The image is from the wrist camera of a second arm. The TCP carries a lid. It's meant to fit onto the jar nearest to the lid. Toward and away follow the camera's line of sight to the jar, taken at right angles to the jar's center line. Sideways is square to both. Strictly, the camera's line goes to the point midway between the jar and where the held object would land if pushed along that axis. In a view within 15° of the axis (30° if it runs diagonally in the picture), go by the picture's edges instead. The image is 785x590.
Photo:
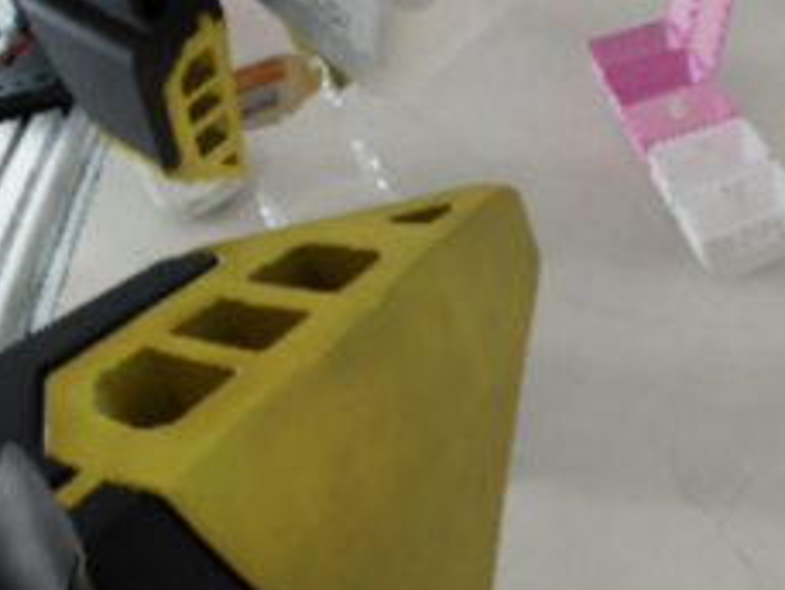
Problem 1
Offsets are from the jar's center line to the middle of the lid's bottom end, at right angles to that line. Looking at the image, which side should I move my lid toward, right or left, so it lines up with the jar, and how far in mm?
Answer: Right, 4.2 mm
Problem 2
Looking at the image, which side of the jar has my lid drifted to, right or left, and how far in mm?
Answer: Left, 4.2 mm
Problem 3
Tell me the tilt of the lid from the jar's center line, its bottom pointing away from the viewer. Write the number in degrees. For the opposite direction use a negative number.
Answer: +3
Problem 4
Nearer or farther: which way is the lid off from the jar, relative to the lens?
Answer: Farther
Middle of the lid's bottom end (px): [280, 133]
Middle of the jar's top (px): [312, 170]
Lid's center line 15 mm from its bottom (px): [263, 88]
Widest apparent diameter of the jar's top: 120 px
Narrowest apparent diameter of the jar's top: 69 px
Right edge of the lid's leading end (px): [341, 108]
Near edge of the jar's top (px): [328, 204]
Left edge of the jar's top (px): [257, 195]
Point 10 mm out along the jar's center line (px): [299, 140]
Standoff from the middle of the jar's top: 3.7 mm
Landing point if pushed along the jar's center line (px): [285, 144]
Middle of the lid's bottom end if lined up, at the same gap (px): [307, 159]
